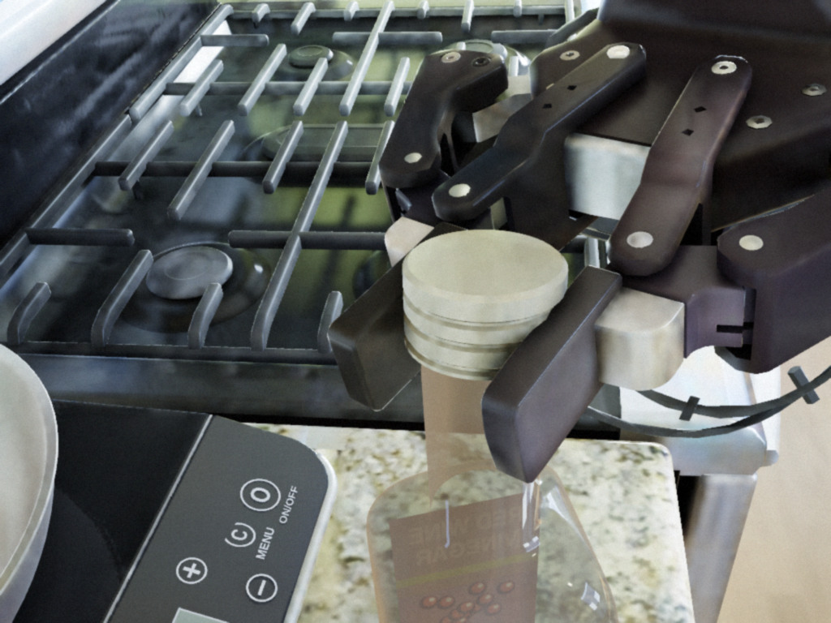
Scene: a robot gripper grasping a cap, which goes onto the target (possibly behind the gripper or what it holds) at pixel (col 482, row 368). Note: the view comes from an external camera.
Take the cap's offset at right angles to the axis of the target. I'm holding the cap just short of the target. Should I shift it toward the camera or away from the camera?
I should shift it toward the camera.
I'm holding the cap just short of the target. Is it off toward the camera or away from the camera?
It's off away from the camera.
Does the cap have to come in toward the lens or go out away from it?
in
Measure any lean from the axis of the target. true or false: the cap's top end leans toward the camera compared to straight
false
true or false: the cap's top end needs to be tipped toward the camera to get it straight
true
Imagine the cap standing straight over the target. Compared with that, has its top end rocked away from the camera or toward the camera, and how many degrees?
Away from the camera, 9 degrees.
